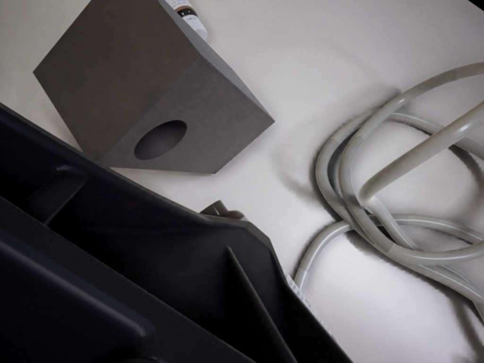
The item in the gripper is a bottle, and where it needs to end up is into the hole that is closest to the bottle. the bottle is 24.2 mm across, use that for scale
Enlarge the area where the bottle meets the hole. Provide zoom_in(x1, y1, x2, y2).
zoom_in(90, 100, 250, 260)
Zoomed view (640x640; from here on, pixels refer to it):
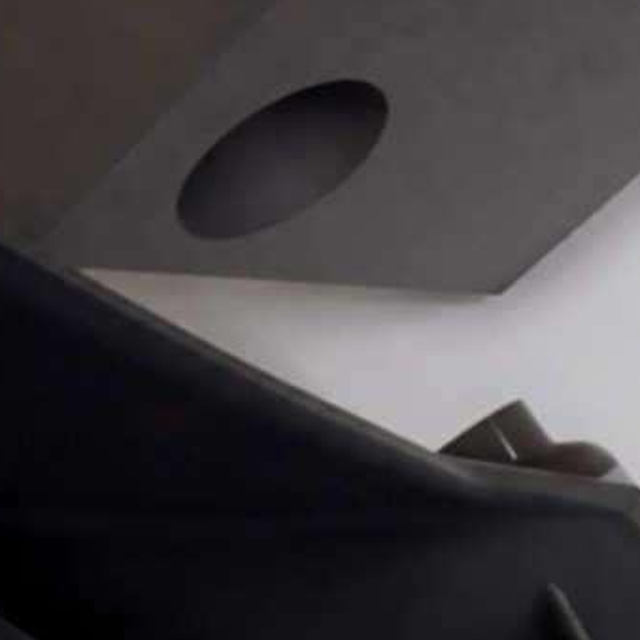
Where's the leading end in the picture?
[456, 448]
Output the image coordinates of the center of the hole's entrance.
[286, 163]
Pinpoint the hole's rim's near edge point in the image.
[253, 113]
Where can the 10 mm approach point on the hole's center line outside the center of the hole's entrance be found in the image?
[338, 236]
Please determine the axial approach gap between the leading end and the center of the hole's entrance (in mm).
35.6
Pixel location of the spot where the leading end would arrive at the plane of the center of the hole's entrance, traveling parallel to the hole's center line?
[261, 170]
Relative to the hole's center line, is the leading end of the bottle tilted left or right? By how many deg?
1° left
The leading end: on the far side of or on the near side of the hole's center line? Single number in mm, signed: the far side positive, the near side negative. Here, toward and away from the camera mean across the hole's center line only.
-1.6
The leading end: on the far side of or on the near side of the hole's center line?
near side
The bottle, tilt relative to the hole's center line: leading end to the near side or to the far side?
near side
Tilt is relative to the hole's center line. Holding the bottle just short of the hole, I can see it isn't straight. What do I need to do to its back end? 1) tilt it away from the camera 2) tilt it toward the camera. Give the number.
2
